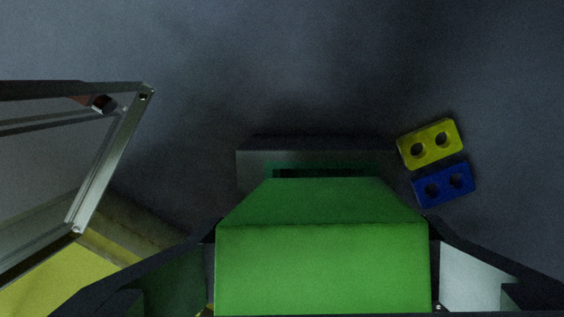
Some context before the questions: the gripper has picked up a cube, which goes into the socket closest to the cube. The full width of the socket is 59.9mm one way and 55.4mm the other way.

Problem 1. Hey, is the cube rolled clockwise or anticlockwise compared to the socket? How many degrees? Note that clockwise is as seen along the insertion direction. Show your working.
Across its leading end, its midline runs from (265, 231) to (379, 229)
Matched to the socket, that would run from (265, 230) to (379, 230)
So it's rolled about 1° anticlockwise
=> anticlockwise, 1°
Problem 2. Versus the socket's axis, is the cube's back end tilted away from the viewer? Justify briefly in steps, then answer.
If it were straight, the cube would be seen about 34° from end-on
It's seen about 22° from end-on
Its back end leans 34 - 22 = 12° toward the viewer, so its leading end points away from the viewer
=> no
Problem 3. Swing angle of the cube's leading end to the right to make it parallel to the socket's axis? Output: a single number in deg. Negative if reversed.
0
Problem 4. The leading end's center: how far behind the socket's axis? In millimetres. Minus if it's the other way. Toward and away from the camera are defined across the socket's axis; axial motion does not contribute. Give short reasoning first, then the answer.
Leading end at (322, 230), socket at (322, 211)
Gap along the axis ≈ 24.4 mm
Pushed straight in, it lands at (322, 206)
Its miss has a component of 5.7 px toward the viewer
Scale that way ≈ 1.52 px/mm
Offset = 5.7 / 1.52 = 3.8 mm
=> -3.8
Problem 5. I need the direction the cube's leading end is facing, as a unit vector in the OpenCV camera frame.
[-0.01, 0.07, 1.00]
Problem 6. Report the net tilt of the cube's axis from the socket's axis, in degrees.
11°
